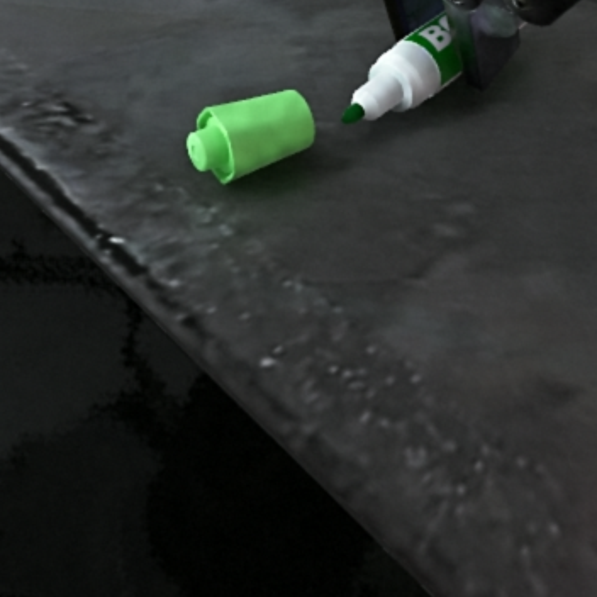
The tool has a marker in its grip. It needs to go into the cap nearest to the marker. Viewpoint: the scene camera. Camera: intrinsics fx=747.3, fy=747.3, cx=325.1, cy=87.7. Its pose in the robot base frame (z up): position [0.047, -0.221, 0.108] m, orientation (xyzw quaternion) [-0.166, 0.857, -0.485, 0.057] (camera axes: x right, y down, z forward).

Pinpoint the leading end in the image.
[343, 121]

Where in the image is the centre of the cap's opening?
[297, 118]

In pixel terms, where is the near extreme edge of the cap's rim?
[310, 114]

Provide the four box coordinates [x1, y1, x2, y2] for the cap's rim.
[283, 92, 313, 145]

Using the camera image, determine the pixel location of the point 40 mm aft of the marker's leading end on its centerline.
[435, 54]

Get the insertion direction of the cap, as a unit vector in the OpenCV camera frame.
[-0.82, 0.26, -0.51]

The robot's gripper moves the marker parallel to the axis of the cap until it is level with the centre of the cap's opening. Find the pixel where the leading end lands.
[303, 135]

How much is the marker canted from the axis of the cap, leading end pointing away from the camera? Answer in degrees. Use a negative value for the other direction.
-5

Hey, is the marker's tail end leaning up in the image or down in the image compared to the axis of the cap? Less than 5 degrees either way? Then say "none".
up

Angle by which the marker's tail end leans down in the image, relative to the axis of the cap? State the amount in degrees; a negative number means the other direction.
-14

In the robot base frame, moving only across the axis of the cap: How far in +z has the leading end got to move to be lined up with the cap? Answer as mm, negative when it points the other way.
3.1

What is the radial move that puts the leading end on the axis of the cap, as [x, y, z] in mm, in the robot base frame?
[2.4, -1.7, 3.1]

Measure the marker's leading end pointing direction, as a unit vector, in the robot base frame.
[0.38, 0.92, -0.13]

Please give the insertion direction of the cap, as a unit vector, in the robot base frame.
[0.58, 0.82, 0.00]

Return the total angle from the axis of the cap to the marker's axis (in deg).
14 degrees
